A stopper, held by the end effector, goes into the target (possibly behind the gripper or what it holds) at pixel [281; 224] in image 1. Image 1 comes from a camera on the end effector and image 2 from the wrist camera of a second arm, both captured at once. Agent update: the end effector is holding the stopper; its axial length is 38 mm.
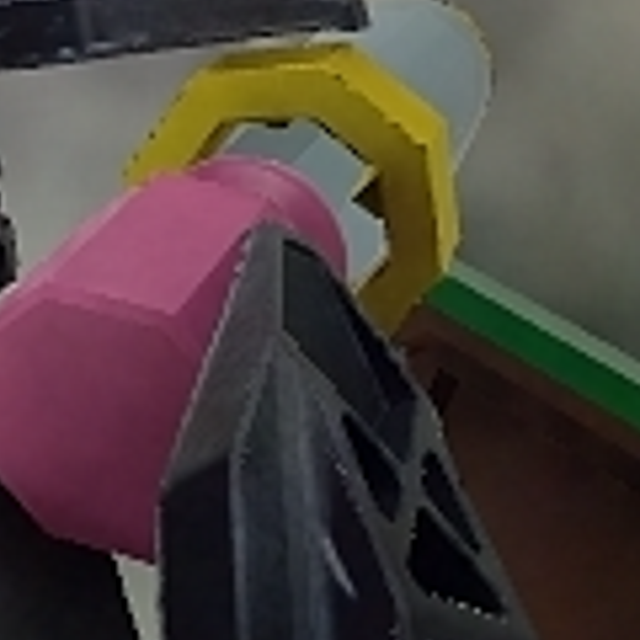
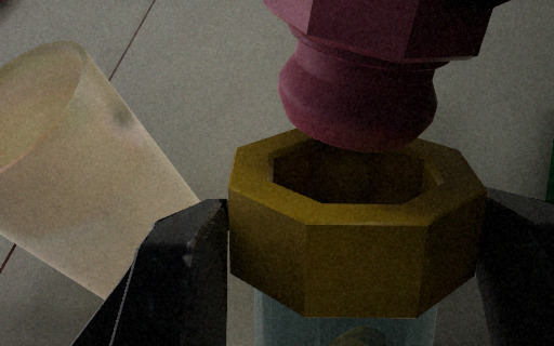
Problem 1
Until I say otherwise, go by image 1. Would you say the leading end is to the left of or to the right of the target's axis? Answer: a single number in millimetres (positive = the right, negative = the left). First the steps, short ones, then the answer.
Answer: Leading end at [262, 237], target at [281, 224]
Gap along the axis ≈ 7.1 mm
Pushed straight in, it lands at [278, 218]
Its miss has a component of 2.2 px to the left
Scale that way ≈ 8.72 px/mm
Offset = 2.2 / 8.72 = 0.3 mm
Final answer: -0.3
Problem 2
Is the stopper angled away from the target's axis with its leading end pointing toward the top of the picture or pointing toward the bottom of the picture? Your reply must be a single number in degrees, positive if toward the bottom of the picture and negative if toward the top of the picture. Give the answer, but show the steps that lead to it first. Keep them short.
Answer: Leading end at [262, 237]
30 mm back along its center line: [142, 387]
If it were straight, that would be at [171, 341]
The difference has a component of 50.8 px toward the bottom of the picture
At about 10.49 px/mm, that's 50.8 / 10.49 = 4.8 mm
Its back end leans asin(4.8 / 30) = 9° that way, so its leading end points toward the top of the picture
Final answer: -9
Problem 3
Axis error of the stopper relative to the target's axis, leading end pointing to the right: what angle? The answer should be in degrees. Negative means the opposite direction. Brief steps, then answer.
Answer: Leading end at [262, 237]
30 mm back along its center line: [142, 387]
If it were straight, that would be at [171, 341]
The difference has a component of 33.4 px to the left
At about 10.87 px/mm, that's 33.4 / 10.87 = 3.1 mm
Its back end leans asin(3.1 / 30) = 6° that way, so its leading end points to the right
Final answer: 6
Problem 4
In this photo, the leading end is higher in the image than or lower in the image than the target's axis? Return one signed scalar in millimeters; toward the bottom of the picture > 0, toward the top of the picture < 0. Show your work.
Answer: Leading end at [262, 237], target at [281, 224]
Gap along the axis ≈ 7.1 mm
Pushed straight in, it lands at [278, 218]
Its miss has a component of 6.3 px toward the top of the picture
Scale that way ≈ 8.58 px/mm
Offset = 6.3 / 8.58 = 0.7 mm
Final answer: -0.7
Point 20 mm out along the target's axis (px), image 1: [230, 284]
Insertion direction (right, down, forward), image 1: [0.19, -0.32, 0.93]
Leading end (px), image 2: [350, 120]
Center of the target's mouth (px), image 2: [352, 166]
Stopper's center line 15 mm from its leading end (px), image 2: [374, 17]
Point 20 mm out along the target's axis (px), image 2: [360, 28]
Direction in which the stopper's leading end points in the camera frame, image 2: [-0.15, 0.85, 0.50]
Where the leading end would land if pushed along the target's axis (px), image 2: [347, 167]
